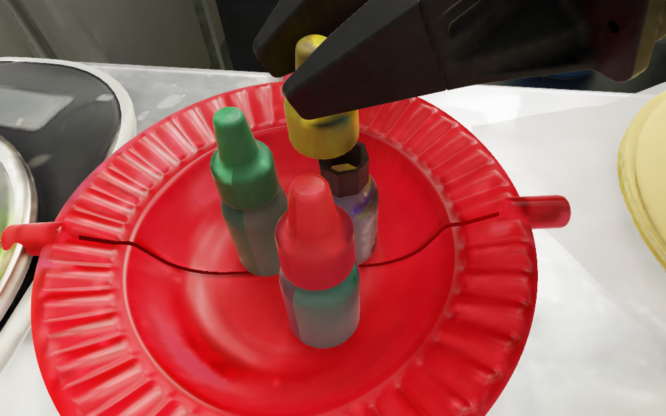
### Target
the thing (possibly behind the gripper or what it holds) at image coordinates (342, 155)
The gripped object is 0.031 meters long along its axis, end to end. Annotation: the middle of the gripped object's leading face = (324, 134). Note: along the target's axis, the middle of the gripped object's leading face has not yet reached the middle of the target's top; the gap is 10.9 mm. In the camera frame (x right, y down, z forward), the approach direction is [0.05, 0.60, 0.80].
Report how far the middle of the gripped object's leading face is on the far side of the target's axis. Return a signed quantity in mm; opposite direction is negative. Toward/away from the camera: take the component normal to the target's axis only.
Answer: -1.6
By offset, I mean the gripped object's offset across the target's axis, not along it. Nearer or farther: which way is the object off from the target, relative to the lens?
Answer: Nearer
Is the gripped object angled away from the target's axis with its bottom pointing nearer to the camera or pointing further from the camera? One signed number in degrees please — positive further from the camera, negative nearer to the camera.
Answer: 0
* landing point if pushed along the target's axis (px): (326, 160)
